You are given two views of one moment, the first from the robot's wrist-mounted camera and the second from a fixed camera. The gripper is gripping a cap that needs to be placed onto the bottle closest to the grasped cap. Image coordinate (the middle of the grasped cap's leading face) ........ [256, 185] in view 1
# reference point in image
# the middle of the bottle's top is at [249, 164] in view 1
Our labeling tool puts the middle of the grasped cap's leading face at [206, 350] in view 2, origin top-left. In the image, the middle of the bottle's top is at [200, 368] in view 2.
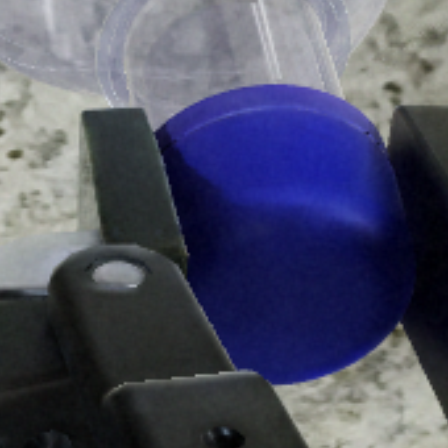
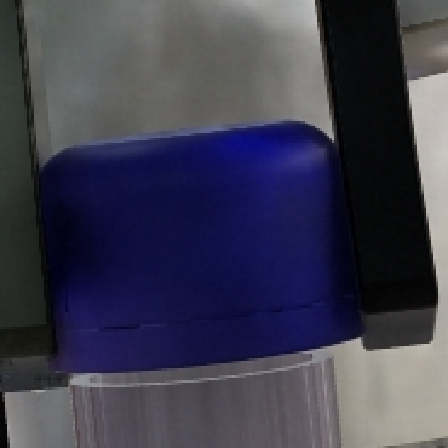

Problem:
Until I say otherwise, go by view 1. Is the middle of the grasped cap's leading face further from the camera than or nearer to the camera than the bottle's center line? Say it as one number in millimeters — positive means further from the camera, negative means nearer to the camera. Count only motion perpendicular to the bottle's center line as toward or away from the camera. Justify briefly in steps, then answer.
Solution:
View 1: leading end at [256, 185], bottle at [249, 164]
View 2: leading end at [206, 350], bottle at [200, 368]
Let g be the gap along the axis, d the offset away from view 1's camera, and s the offset to the right in view 1
s ≈ 0.3 mm
In view 1 it looks 2.6 mm out along the axis: 0.68 g + 0.73 d = 2.6
In view 2 it looks 1.6 mm out along the axis: 1.0 g - 0.09 d + 0.02 s = 1.6
Solving: g = 1.8 mm, d = 1.9 mm
Answer: +1.9
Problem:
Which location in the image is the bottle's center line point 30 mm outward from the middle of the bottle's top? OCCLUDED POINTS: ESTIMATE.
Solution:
[295, 359]
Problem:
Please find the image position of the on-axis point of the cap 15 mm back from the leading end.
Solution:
[277, 278]
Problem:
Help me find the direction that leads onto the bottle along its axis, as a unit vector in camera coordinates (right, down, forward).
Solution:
[-0.04, -0.68, 0.73]
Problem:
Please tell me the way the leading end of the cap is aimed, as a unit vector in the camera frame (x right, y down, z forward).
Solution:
[-0.03, -0.68, 0.73]
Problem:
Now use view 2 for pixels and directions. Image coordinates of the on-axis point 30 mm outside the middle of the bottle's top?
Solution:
[167, 53]
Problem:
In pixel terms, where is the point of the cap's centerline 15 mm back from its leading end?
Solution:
[188, 193]
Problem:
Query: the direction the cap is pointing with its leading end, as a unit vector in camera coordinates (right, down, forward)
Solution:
[0.12, 0.99, 0.07]
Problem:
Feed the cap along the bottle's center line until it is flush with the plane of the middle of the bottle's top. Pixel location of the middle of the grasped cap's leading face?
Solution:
[208, 369]
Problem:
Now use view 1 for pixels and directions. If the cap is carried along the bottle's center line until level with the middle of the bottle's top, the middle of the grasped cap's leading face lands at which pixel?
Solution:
[253, 175]
